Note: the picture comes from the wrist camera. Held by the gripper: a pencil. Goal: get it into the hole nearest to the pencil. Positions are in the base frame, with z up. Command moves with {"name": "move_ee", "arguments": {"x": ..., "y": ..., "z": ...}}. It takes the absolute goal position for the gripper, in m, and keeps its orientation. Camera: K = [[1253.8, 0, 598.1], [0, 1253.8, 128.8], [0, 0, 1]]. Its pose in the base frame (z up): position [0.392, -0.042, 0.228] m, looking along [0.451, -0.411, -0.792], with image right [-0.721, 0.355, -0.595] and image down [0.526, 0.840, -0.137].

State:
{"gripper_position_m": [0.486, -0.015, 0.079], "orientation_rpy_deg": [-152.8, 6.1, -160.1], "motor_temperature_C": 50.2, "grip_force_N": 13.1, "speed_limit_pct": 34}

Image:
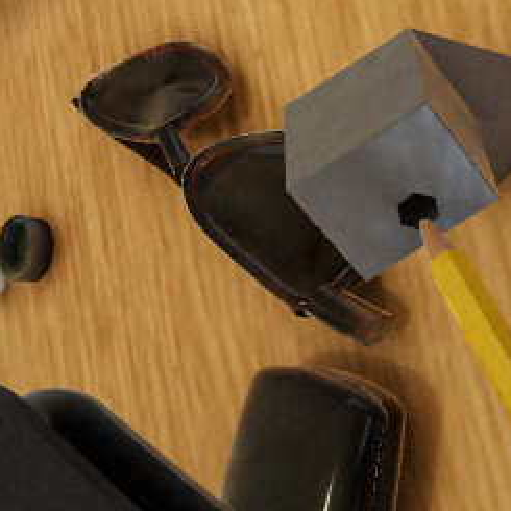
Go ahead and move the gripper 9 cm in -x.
{"name": "move_ee", "arguments": {"x": 0.396, "y": -0.015, "z": 0.079}}
